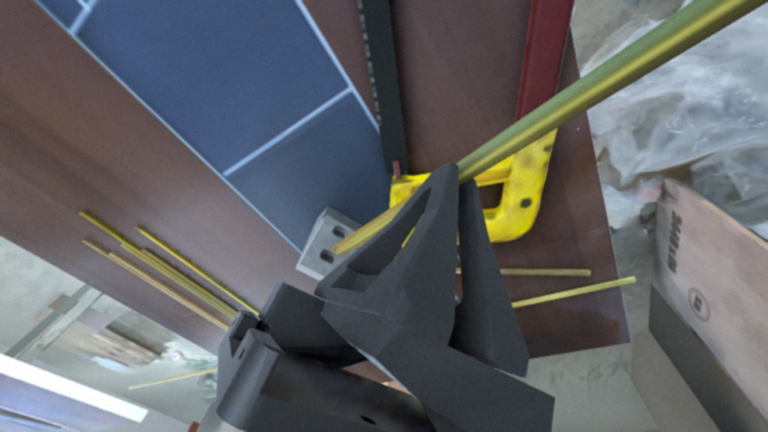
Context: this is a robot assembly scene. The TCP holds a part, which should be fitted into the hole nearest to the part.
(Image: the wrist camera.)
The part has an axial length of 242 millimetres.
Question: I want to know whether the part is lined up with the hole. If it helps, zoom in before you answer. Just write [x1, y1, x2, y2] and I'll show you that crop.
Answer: [280, 210, 380, 310]
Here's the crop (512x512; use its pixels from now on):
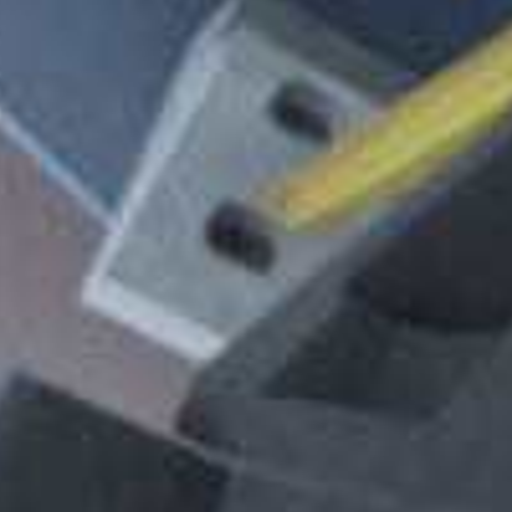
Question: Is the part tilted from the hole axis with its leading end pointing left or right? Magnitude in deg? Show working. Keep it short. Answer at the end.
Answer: Leading end at (292, 213)
50 mm back along its center line: (463, 103)
If it were straight, that would be at (416, 119)
The difference has a component of 49.0 px right
At about 7.28 px/mm, that's 49.0 / 7.28 = 6.7 mm
Its back end leans asin(6.7 / 50) = 8° that way, so its leading end points left
So: Left, 8°
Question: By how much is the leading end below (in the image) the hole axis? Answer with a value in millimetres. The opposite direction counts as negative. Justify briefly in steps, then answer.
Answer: Leading end at (292, 213), hole at (248, 237)
Gap along the axis ≈ 33.2 mm
Pushed straight in, it lands at (232, 258)
Its miss has a component of 23.4 px toward the bottom of the picture
Scale that way ≈ 5.62 px/mm
Offset = 23.4 / 5.62 = 4.2 mm
So: 4.2
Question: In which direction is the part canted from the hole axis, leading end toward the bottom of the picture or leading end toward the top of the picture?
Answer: Down
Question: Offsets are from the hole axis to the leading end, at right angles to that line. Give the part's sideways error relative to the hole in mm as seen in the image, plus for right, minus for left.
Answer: -2.7 mm
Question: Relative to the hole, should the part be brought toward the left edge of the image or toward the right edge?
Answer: It should be brought toward the right edge.
